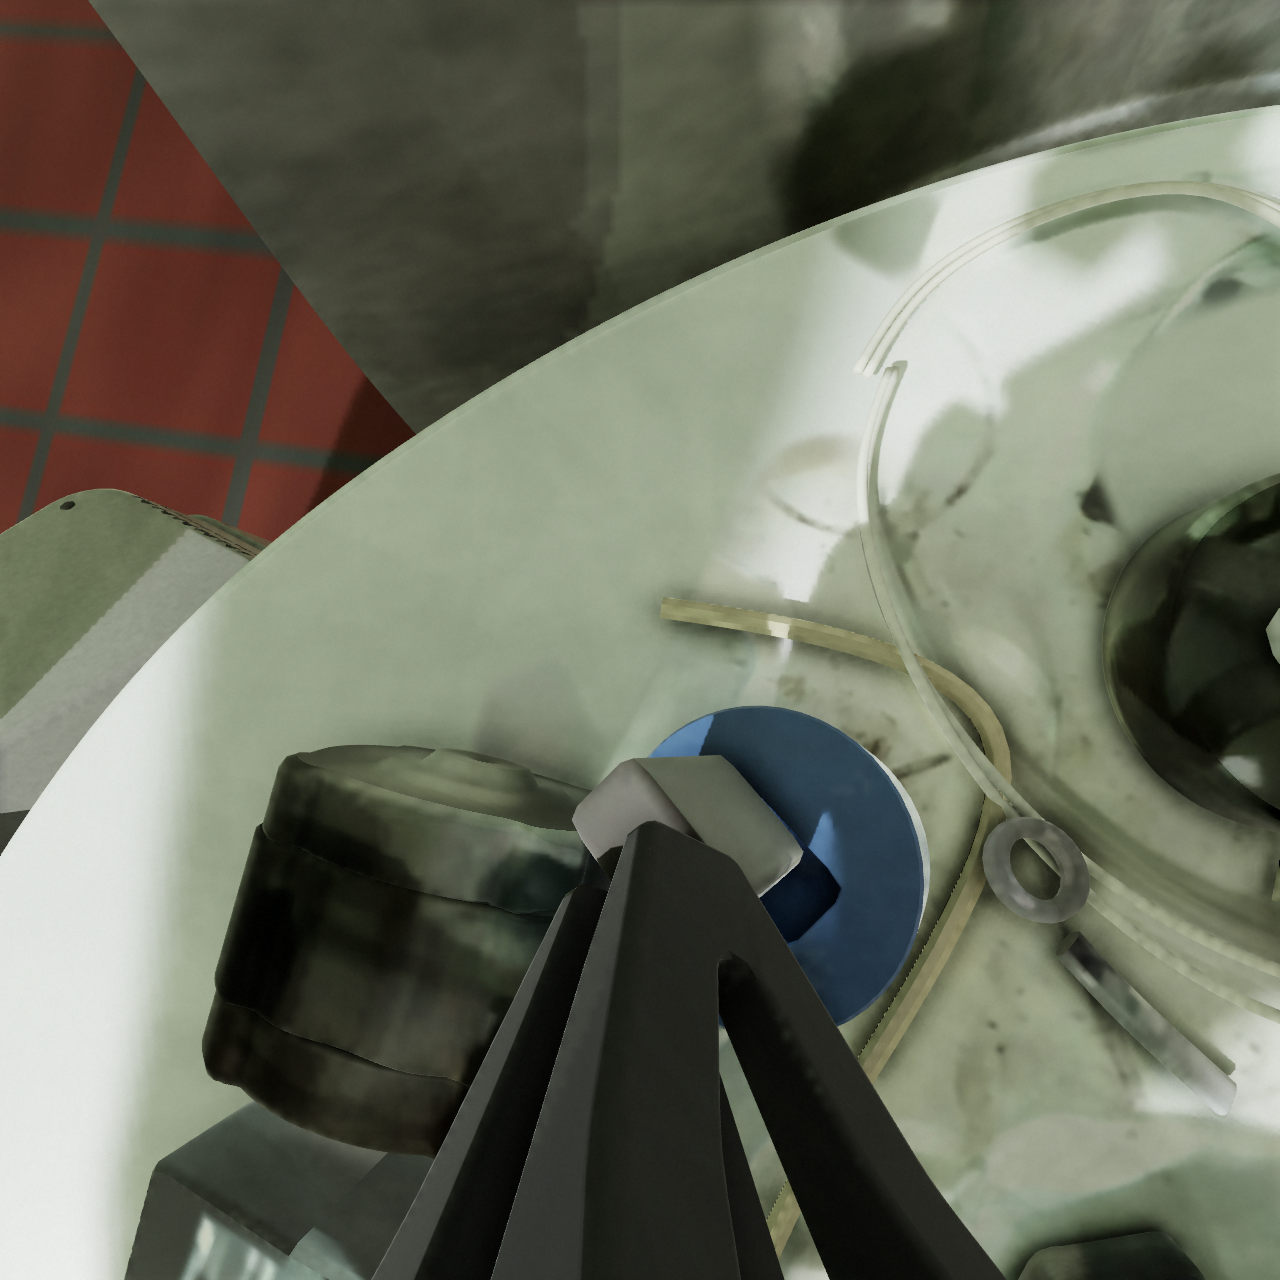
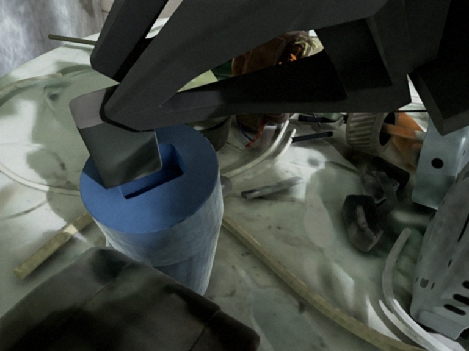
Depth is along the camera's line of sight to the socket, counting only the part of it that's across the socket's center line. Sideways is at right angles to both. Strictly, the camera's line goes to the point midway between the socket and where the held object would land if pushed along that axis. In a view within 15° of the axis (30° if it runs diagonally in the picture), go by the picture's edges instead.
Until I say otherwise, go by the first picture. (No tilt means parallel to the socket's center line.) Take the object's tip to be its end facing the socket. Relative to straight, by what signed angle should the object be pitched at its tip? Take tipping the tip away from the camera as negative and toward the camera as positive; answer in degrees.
-2.4°
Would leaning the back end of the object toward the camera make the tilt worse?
No
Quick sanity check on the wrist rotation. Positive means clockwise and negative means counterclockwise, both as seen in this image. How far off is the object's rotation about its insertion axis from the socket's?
3.4°
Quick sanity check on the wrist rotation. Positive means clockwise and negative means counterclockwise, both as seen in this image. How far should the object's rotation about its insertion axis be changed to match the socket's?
-3.4°
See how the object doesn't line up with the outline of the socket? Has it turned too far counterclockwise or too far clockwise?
clockwise
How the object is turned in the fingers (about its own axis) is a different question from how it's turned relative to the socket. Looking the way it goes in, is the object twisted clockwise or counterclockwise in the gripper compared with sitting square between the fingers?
It's twisted counterclockwise in the gripper.
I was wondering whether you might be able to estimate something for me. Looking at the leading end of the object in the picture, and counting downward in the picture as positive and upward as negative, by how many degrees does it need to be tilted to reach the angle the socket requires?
+4.8°
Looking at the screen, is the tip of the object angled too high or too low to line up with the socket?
Too high
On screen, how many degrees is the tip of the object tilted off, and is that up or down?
4.8°, up
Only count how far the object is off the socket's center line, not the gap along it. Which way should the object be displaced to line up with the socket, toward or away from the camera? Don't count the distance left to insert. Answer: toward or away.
toward
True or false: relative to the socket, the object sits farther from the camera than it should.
True
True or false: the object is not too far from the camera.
False
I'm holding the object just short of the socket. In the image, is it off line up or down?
up
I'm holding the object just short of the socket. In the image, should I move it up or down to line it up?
down
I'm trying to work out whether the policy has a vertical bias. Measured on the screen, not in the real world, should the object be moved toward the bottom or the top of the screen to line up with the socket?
Bottom
